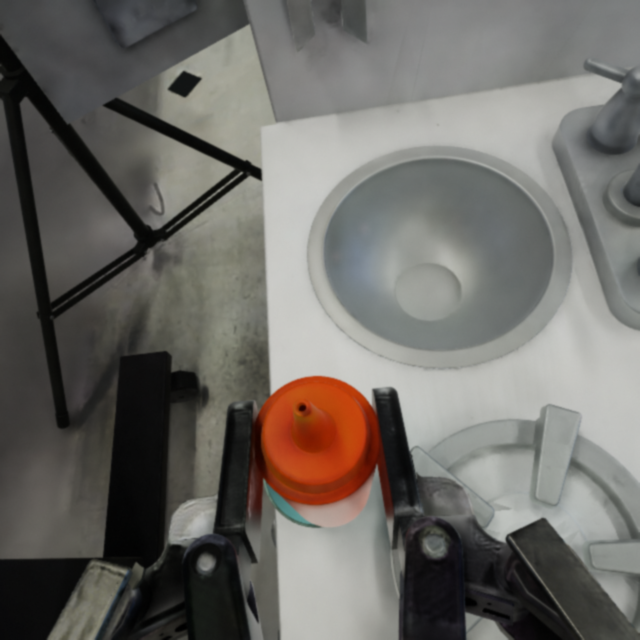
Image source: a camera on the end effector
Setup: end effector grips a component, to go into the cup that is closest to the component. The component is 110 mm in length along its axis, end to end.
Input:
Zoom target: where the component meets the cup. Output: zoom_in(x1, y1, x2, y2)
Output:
zoom_in(230, 380, 450, 600)
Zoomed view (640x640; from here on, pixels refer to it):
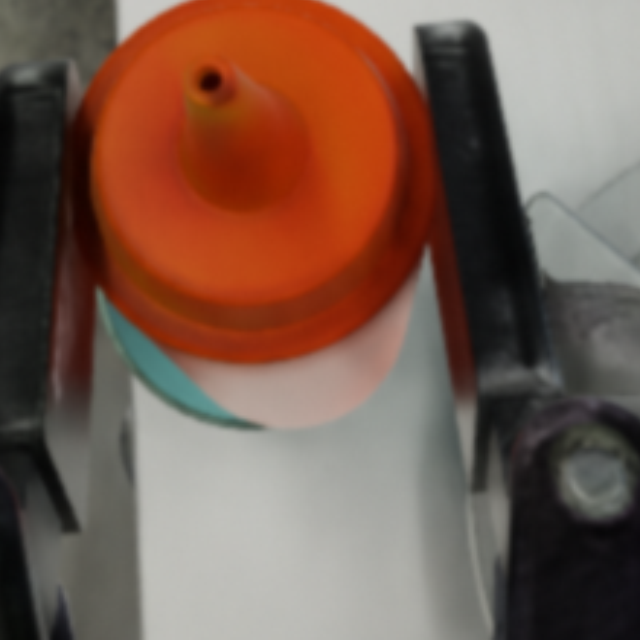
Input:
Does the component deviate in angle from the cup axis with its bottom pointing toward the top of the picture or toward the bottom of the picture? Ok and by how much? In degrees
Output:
1 degree down
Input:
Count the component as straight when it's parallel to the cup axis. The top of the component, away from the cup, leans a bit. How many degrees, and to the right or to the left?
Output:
4° to the right
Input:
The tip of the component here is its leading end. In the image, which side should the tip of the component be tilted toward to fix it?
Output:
Right
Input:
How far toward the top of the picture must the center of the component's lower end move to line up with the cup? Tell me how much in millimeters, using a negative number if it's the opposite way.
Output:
+6.7
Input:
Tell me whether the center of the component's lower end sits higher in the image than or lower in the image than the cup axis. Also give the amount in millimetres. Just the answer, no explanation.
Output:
6.7 mm lower
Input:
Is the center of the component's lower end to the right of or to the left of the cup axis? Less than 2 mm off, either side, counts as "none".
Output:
right
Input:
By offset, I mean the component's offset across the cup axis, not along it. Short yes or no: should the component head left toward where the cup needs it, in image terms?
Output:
Yes
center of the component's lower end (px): [288, 301]
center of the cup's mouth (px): [252, 256]
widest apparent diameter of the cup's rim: 317 px
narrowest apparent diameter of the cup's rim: 302 px
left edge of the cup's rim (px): [101, 259]
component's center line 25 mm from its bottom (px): [280, 271]
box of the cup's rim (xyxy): [104, 104, 407, 419]
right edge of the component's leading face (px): [408, 300]
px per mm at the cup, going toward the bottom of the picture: 7.0
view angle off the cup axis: 11 degrees
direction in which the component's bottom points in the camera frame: [0.06, 0.43, 0.90]
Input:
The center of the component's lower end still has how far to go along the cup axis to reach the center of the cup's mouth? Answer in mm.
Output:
Unclear when looking along the axis: roughly 0 to 18 mm. A side view would settle it.
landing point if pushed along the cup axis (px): [290, 303]
